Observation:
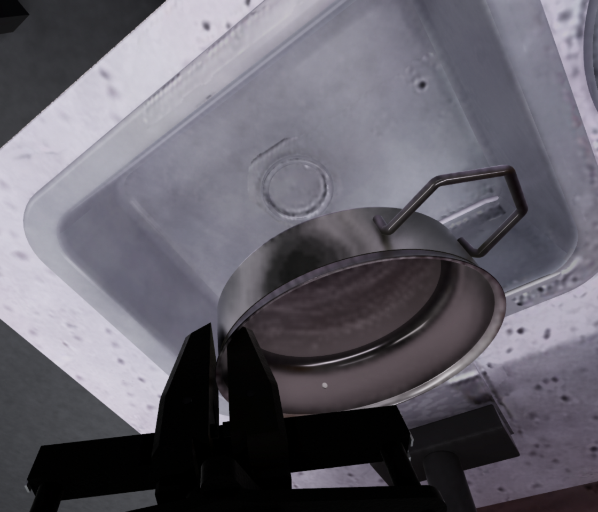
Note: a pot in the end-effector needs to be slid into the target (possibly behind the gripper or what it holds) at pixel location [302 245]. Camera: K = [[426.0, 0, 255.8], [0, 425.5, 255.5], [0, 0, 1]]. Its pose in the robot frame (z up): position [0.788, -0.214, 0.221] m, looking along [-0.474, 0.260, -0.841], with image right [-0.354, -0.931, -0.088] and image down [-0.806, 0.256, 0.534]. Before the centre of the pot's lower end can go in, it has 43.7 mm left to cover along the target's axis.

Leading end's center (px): (336, 297)
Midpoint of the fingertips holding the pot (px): (221, 348)
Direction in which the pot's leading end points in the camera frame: [-0.15, -0.70, 0.70]
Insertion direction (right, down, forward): [0.09, -0.53, 0.84]
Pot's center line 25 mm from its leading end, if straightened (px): (341, 342)
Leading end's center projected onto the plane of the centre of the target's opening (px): (330, 241)
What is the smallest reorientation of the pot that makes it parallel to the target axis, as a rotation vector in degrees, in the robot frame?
[-8, 17, 0]
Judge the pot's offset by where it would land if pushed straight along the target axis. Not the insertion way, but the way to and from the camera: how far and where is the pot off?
1.4 mm too close to the camera
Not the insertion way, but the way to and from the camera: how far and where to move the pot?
1.4 mm farther from the camera
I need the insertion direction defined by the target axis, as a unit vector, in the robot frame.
[0.00, 0.00, -1.00]
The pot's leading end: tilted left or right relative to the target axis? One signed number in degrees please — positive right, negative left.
-12.0
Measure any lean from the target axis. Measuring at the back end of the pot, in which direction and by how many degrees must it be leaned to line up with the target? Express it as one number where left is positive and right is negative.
+12.0°
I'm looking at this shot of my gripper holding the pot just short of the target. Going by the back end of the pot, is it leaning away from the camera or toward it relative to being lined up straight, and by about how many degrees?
Away from the camera, 14.5°
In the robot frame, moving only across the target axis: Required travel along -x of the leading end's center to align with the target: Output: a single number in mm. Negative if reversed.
-1.8
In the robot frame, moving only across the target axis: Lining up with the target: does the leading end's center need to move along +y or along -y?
+y
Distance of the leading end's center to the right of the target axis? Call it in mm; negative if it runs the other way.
+13.5
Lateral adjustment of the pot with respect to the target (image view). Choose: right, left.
Left
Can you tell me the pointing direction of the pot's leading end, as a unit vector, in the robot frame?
[0.29, 0.14, -0.95]
